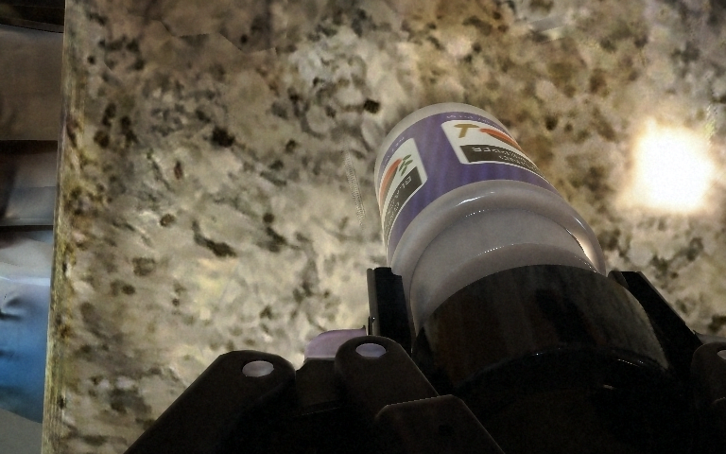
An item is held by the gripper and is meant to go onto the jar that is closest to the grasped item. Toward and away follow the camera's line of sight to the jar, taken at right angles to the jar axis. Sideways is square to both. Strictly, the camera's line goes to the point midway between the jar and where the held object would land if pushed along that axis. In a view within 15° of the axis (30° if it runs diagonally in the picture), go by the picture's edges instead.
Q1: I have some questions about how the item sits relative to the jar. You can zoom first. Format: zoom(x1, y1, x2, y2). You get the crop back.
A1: zoom(350, 94, 710, 454)
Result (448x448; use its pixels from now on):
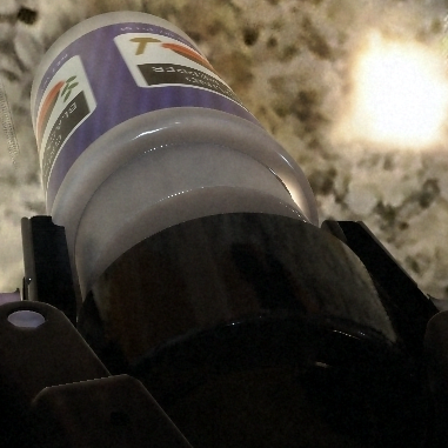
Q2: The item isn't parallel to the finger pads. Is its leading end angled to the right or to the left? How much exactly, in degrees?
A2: left, 1°
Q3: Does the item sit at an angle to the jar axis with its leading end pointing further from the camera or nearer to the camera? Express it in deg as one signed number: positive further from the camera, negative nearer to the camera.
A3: -10
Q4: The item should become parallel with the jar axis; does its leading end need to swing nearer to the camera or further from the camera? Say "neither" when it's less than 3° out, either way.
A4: further
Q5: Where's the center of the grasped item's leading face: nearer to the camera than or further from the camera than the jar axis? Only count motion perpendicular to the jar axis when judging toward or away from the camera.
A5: further
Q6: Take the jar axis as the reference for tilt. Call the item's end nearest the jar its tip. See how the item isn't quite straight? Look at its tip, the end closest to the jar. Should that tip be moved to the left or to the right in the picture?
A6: Left
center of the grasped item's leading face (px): (224, 333)
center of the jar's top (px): (210, 301)
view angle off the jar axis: 32°
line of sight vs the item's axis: 45°
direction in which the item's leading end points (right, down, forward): [-0.01, -0.54, 0.84]
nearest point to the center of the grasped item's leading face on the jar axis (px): (219, 321)
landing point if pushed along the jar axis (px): (215, 312)
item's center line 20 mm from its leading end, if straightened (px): (260, 414)
